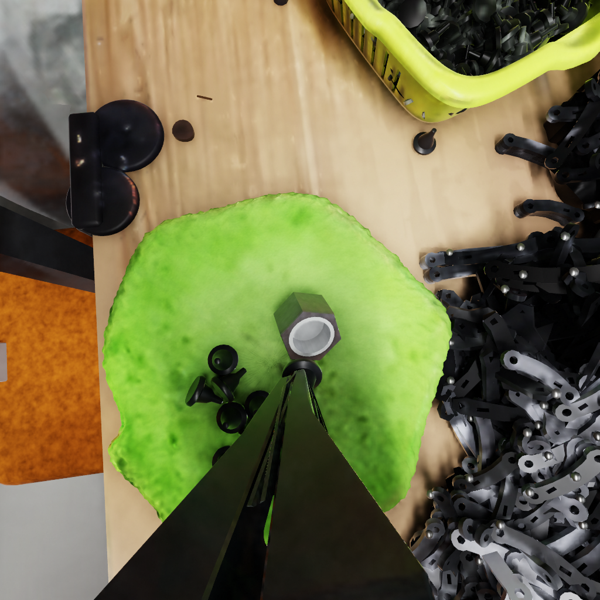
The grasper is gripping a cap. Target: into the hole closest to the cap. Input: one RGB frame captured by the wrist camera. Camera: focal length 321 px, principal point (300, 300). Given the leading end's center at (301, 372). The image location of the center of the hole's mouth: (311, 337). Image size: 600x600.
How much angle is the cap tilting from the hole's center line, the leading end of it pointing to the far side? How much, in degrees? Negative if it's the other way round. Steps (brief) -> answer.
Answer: Leading end at (301, 372)
10 mm back along its center line: (303, 390)
If it were straight, that would be at (308, 390)
The difference has a component of 1.2 px to the near side
At about 1.95 px/mm, that's 1.2 / 1.95 = 0.6 mm
Its rear end leans asin(0.6 / 10) = 3° that way, so its leading end points to the far side
Answer: 3
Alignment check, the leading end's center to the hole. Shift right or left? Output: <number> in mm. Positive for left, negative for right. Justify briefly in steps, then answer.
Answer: Leading end at (301, 372), hole at (311, 337)
Gap along the axis ≈ 17.2 mm
Pushed straight in, it lands at (292, 347)
Its miss has a component of 21.7 px left
Scale that way ≈ 2.25 px/mm
Offset = 21.7 / 2.25 = 9.6 mm
Answer: -9.6
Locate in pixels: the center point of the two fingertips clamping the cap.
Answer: (301, 390)
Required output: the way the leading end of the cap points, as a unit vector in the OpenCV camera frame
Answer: [-0.05, -0.47, 0.88]
